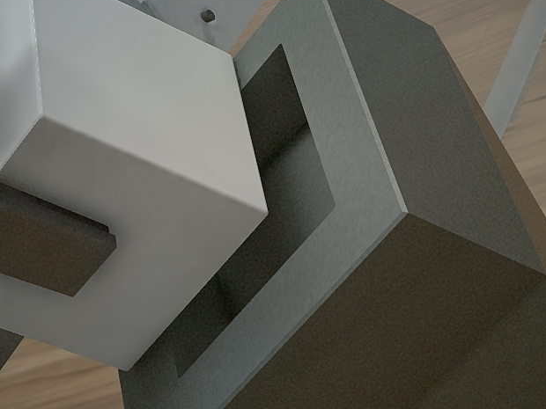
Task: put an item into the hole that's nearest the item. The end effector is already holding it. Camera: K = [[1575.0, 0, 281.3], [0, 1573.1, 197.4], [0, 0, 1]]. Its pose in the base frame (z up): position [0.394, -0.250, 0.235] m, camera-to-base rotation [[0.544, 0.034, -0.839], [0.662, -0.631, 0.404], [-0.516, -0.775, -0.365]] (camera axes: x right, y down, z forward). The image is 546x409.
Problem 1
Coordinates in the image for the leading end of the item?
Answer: [181, 211]
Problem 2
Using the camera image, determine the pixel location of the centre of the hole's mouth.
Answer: [231, 207]
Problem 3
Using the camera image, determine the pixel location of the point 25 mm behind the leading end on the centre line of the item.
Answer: [102, 178]
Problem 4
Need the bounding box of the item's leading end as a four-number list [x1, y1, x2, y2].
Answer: [107, 54, 270, 373]
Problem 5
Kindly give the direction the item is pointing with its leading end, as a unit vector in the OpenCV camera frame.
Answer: [0.79, 0.35, 0.50]
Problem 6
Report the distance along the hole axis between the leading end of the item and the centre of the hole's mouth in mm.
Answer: 1 mm
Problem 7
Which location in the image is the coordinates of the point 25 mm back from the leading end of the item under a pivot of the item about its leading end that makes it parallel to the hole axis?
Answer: [103, 179]
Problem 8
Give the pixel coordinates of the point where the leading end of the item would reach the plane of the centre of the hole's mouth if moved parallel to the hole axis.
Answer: [184, 212]
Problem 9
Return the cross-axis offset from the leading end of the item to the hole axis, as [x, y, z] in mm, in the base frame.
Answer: [22.8, 2.1, 1.3]
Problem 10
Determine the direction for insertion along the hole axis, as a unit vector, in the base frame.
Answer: [0.00, 0.51, -0.86]
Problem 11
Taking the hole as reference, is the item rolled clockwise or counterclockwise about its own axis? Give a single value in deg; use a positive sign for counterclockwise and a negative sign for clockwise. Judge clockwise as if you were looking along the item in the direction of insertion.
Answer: -1
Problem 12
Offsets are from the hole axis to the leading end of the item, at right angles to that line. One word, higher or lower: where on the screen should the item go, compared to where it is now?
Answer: higher
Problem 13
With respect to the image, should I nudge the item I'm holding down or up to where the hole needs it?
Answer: up
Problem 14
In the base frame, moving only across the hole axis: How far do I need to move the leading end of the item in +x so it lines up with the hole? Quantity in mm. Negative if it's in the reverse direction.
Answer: 23
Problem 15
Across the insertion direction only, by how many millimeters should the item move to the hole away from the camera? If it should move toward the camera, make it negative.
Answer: -22 mm
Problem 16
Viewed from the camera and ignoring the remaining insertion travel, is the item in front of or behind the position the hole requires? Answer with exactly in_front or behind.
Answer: behind
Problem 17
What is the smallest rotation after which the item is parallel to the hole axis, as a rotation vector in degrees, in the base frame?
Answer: [0, 1, 1]
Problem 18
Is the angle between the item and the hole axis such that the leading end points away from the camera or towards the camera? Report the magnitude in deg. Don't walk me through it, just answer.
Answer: 1 degree towards
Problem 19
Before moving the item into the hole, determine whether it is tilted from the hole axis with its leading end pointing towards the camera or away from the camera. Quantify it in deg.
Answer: 1 degree towards
